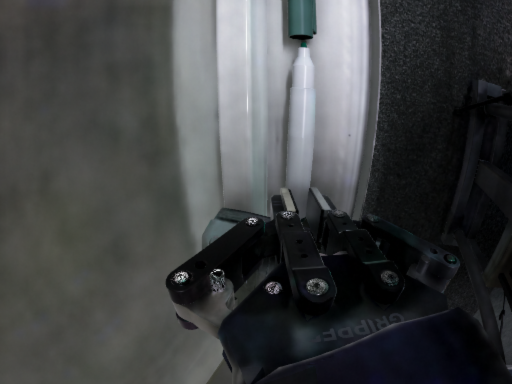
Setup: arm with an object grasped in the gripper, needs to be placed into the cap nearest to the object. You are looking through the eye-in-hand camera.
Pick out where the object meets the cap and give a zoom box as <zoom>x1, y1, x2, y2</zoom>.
<zoom>250, 10, 350, 110</zoom>
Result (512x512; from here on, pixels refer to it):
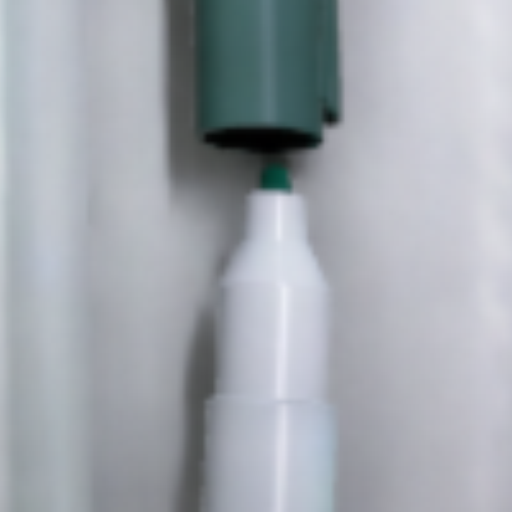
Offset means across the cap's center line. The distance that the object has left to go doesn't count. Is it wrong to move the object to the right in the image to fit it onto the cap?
Yes
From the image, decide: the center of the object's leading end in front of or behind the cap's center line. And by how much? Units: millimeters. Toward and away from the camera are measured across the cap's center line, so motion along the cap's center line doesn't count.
Can't tell exactly from this view: probably between 5.0 mm in front and 8.0 mm behind. A closer look or another angle would help.
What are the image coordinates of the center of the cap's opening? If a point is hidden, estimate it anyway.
[259, 139]
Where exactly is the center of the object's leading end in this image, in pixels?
[275, 165]
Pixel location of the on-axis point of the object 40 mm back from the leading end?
[269, 482]
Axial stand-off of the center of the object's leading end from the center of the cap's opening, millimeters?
3.6 mm
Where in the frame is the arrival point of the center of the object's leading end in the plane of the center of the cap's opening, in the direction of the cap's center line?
[274, 138]
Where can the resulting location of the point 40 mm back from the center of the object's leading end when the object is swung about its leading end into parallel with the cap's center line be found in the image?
[273, 482]
